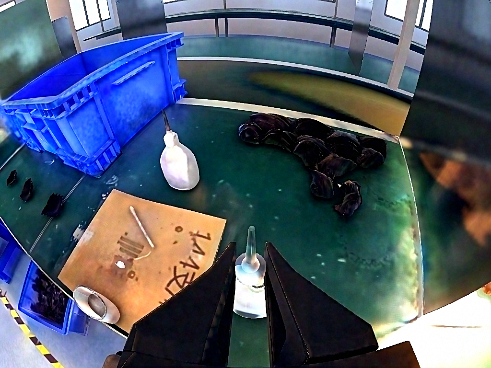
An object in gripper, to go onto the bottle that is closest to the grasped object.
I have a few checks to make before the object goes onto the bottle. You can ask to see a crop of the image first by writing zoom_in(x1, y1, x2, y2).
zoom_in(200, 240, 300, 340)
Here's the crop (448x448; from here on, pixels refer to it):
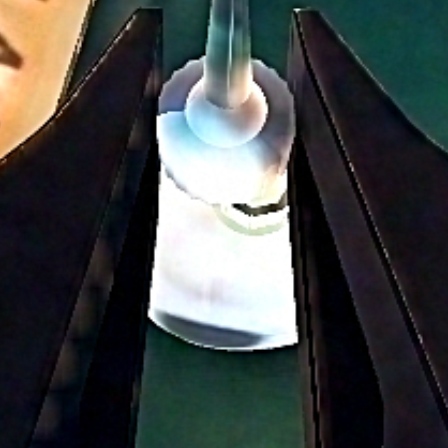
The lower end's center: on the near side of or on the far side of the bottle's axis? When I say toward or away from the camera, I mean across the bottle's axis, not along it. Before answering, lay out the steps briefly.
Lower end at (224, 144), bottle at (257, 177)
Gap along the axis ≈ 26.0 mm
Pushed straight on, it lands at (224, 197)
Its miss has a component of 22.5 px to the near side
Scale that way ≈ 6.44 px/mm
Offset = 22.5 / 6.44 = 3.5 mm
Answer: near side
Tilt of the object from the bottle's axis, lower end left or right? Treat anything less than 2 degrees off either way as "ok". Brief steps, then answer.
Lower end at (224, 144)
30 mm back along its center line: (228, 38)
If it were straight, that would be at (226, 46)
The difference has a component of 1.2 px right
At about 10.66 px/mm, that's 1.2 / 10.66 = 0.1 mm
Its back end leans asin(0.1 / 30) = 0° that way
Answer: ok
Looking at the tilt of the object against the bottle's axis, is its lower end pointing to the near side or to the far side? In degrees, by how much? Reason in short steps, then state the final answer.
Lower end at (224, 144)
30 mm back along its center line: (228, 38)
If it were straight, that would be at (226, 46)
The difference has a component of 8.4 px to the far side
At about 9.6 px/mm, that's 8.4 / 9.6 = 0.9 mm
Its back end leans asin(0.9 / 30) = 2° that way, so its lower end points to the near side
Answer: 2 degrees to the near side
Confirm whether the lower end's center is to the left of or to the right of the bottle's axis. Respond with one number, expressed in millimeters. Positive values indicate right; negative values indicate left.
-4.7
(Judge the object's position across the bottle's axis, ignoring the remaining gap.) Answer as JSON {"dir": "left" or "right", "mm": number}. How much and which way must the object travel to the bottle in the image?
{"dir": "right", "mm": 4.7}
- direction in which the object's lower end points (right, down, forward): [0.01, 0.68, 0.73]
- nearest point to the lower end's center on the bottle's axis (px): (265, 119)
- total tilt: 2 degrees
